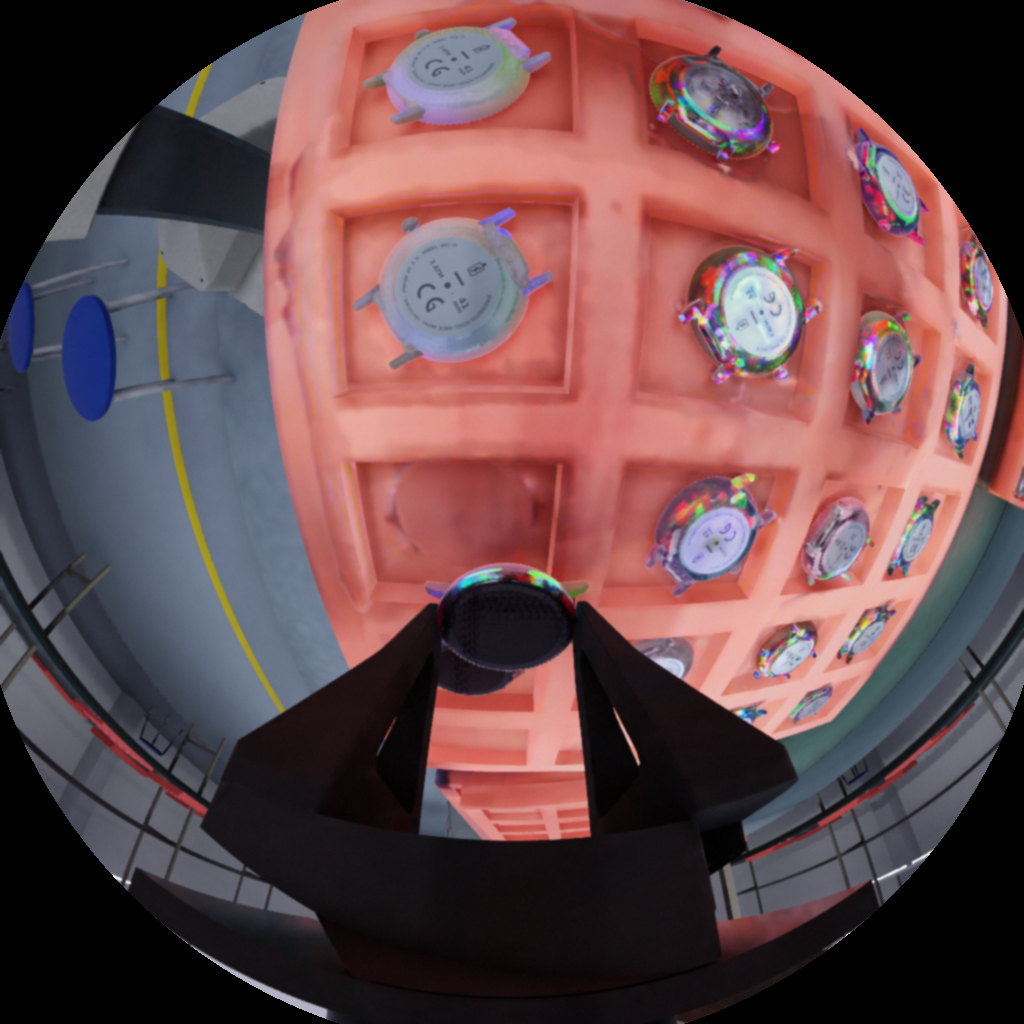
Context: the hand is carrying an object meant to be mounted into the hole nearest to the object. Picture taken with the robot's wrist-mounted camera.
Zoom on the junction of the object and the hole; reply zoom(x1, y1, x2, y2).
zoom(230, 400, 800, 970)
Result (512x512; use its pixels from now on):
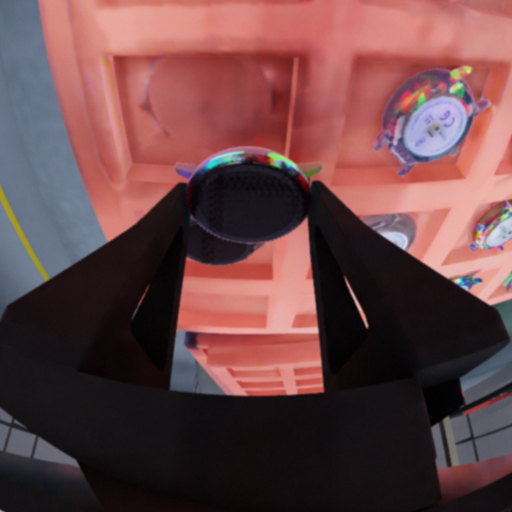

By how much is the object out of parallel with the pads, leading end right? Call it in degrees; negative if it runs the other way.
1

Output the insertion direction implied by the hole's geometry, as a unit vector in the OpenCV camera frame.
[0.02, -0.48, 0.88]

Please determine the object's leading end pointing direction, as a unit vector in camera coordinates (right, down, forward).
[0.02, -0.46, 0.89]

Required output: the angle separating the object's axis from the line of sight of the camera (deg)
42

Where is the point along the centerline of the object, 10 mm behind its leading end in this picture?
(248, 205)

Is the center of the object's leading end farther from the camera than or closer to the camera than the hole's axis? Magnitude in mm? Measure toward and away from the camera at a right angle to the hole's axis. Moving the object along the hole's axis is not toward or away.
14.2 mm farther

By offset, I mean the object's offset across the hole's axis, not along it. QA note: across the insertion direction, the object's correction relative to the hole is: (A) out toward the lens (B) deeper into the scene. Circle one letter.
A

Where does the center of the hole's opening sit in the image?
(197, 127)

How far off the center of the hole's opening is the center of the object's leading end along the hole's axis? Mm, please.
10.9 mm

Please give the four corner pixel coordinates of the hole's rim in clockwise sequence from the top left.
(97, 54), (299, 57), (286, 188), (124, 179)

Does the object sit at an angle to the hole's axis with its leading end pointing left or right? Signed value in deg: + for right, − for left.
0

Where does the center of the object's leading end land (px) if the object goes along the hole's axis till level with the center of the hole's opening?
(250, 166)

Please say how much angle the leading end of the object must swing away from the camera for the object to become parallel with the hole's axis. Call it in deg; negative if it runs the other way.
-1
